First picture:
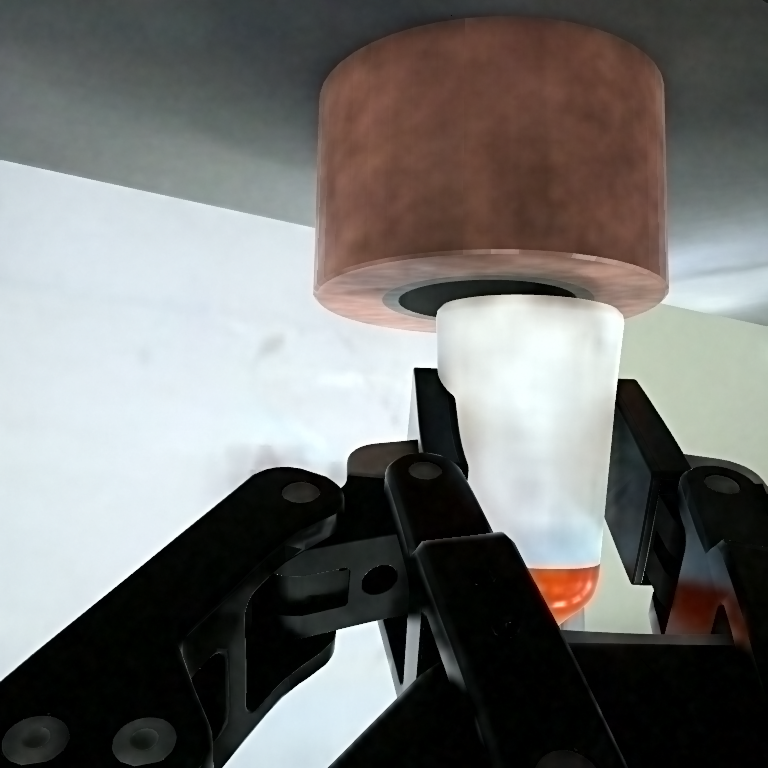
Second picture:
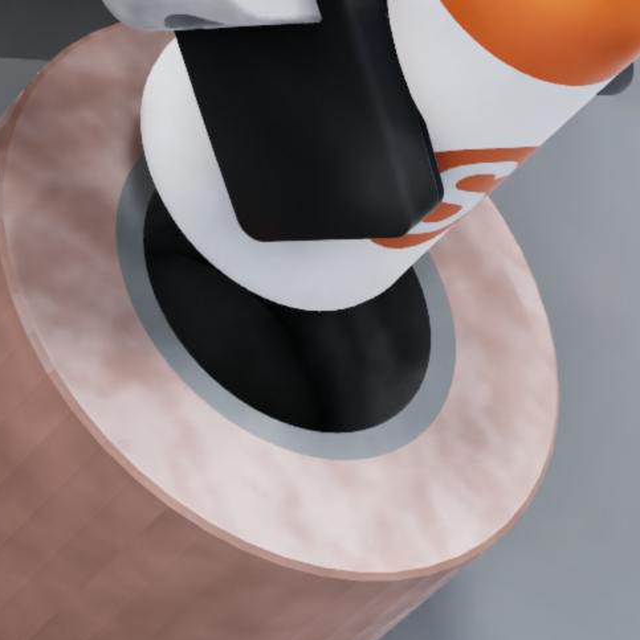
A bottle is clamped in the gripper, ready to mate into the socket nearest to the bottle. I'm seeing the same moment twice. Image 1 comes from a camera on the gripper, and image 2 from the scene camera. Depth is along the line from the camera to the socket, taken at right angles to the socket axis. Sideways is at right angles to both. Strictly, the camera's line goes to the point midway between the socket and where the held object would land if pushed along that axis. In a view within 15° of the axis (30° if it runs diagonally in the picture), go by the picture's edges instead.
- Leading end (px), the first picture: (528, 308)
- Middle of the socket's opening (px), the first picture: (486, 302)
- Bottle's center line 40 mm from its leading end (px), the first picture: (520, 523)
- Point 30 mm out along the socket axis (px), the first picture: (485, 452)
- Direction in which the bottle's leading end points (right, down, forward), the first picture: [0.05, -1.00, 0.06]
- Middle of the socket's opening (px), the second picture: (289, 286)
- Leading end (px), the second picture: (272, 171)
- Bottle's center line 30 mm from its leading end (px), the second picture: (434, 33)
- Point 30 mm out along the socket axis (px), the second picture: (443, 134)
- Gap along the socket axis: 3.4 mm
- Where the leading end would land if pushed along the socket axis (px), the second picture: (256, 188)
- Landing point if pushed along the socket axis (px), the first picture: (528, 290)

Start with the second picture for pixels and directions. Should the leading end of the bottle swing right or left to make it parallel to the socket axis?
Right

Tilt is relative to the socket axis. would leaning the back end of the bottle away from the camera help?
yes

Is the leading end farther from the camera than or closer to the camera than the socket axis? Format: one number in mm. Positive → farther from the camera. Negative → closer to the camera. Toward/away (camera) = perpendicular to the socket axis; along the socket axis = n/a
+7.1

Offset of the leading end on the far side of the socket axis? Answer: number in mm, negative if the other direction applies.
+7.1
